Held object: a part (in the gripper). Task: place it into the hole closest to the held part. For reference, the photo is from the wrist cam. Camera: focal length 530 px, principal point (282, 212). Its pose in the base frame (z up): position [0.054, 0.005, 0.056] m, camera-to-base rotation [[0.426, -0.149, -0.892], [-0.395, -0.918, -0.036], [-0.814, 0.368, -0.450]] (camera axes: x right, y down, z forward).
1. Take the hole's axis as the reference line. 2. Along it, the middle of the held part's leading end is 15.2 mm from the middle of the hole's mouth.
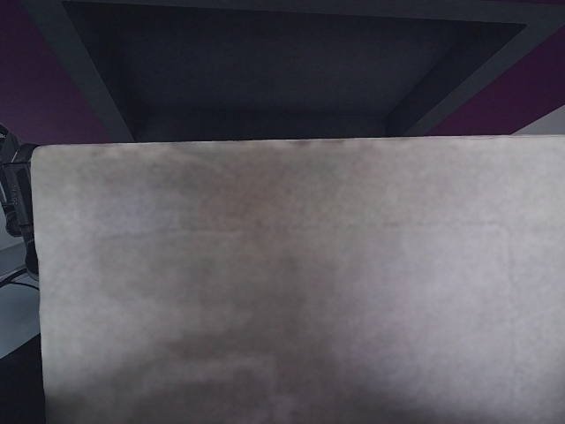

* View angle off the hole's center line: 68.9 degrees
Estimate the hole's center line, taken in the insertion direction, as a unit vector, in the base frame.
[0.00, 0.91, -0.42]
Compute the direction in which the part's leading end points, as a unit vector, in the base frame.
[0.23, 0.93, -0.30]
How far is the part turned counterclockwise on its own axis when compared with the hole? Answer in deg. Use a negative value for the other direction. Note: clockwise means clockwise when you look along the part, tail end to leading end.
+7.2
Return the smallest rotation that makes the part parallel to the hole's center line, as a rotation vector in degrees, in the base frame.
[-7, 6, 12]
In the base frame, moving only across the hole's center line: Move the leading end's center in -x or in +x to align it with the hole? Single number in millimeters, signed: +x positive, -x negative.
-12
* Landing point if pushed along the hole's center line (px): (295, 79)
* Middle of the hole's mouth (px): (280, 99)
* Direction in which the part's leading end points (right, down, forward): [-0.02, -0.99, -0.10]
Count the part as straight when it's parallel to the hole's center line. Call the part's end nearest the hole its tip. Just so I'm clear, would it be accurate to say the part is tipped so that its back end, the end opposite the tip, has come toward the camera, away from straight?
No
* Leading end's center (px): (297, 145)
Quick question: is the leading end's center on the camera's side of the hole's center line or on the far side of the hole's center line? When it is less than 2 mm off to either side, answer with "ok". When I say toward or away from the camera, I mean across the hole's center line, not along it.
Camera's side
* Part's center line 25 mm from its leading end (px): (299, 258)
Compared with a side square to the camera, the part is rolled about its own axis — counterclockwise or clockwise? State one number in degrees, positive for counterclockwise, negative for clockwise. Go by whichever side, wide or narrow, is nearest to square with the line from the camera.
-1.6
